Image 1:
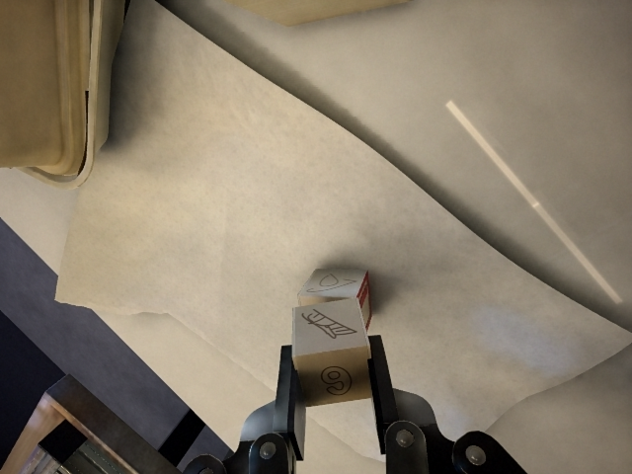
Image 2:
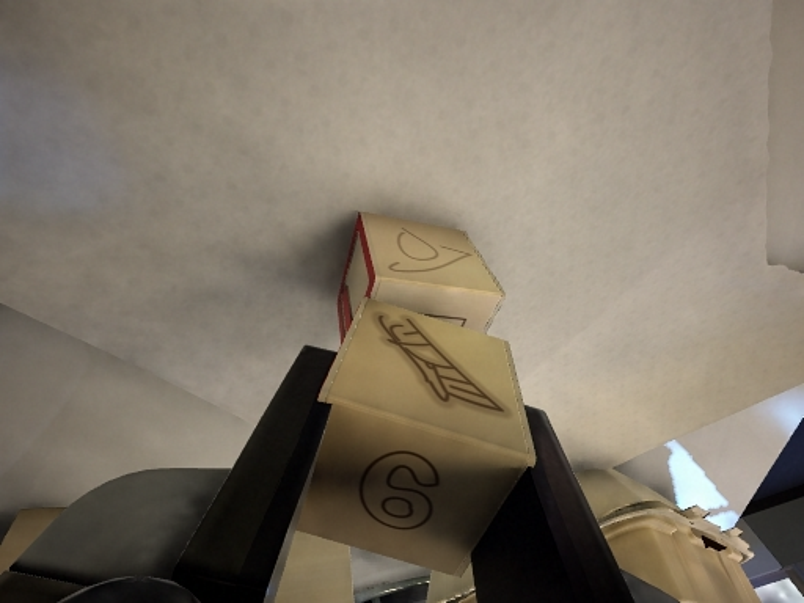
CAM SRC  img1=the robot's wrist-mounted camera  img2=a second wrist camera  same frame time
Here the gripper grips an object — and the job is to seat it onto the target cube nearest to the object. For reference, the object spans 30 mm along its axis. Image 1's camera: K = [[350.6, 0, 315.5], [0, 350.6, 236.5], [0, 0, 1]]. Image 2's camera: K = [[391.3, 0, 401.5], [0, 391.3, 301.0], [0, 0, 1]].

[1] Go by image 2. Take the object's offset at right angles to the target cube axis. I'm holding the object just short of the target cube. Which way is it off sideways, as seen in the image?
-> Left.
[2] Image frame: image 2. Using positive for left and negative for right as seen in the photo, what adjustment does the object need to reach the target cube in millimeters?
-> -4.0 mm
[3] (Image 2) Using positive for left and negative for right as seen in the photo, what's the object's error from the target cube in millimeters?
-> +4.0 mm
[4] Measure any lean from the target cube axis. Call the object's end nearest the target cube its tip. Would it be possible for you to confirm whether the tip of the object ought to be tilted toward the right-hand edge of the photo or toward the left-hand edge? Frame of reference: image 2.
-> It ought to be tilted toward the left-hand edge.
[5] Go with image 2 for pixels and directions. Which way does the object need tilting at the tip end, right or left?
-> Left
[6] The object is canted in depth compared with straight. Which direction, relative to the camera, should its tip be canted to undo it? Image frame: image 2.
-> Toward the camera
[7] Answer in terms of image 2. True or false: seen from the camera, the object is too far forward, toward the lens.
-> False
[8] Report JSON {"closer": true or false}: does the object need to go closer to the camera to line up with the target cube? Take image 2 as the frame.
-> {"closer": true}
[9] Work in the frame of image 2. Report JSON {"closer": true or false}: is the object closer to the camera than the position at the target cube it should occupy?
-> {"closer": false}
